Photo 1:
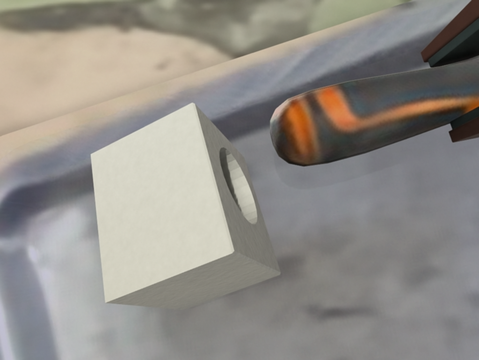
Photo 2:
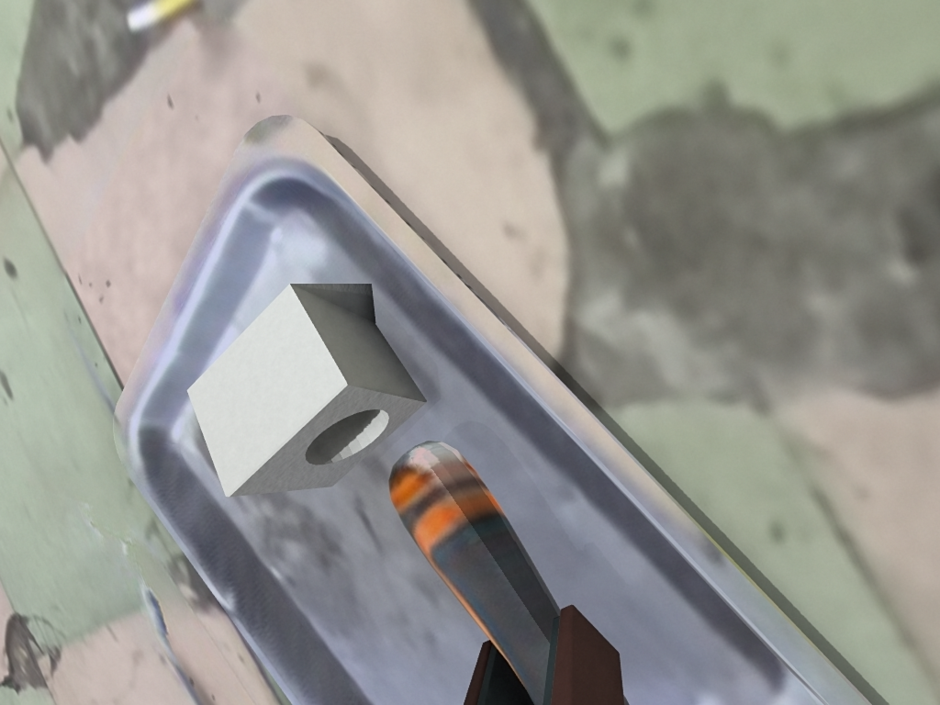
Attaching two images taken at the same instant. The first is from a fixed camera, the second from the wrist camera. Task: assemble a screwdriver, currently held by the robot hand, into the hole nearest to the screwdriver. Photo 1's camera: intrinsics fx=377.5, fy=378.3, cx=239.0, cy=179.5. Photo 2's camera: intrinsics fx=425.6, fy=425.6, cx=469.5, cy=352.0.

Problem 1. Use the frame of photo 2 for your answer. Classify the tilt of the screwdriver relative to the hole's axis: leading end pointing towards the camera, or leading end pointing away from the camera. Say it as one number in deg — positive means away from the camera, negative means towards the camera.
-14

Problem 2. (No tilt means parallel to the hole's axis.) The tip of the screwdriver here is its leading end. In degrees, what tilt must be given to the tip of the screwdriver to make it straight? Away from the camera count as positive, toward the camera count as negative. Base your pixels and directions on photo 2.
+14°

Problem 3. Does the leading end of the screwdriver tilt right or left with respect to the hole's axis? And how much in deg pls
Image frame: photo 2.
4 degrees left

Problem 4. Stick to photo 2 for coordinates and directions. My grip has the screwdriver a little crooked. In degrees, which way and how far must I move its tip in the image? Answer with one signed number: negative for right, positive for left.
-4°

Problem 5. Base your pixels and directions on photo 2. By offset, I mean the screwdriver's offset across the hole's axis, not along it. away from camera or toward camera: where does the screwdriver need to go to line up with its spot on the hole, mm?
away from camera, 4 mm

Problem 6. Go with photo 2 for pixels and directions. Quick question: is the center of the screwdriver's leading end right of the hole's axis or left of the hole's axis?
Right

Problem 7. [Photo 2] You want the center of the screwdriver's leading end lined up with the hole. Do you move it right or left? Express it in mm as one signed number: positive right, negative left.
-14
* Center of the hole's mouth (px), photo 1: (239, 185)
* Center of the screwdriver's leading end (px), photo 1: (271, 139)
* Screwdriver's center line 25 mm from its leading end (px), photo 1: (336, 122)
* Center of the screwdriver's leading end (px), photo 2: (408, 451)
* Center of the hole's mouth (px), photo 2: (349, 437)
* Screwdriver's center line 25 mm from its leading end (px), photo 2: (453, 516)
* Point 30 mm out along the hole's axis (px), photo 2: (391, 515)
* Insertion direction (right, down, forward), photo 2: [-0.55, -0.72, 0.42]
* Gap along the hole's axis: 16 mm
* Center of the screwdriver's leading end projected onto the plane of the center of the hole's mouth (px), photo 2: (385, 412)
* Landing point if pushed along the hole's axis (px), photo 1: (233, 156)

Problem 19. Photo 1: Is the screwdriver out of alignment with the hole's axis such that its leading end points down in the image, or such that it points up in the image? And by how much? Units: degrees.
10 degrees up

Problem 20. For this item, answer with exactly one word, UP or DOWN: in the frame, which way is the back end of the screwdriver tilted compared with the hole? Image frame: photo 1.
DOWN

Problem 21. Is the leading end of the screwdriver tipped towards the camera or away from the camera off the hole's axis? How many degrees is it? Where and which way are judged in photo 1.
11 degrees towards

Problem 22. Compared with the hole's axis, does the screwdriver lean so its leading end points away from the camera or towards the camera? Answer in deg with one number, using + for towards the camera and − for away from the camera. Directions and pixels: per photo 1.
+11
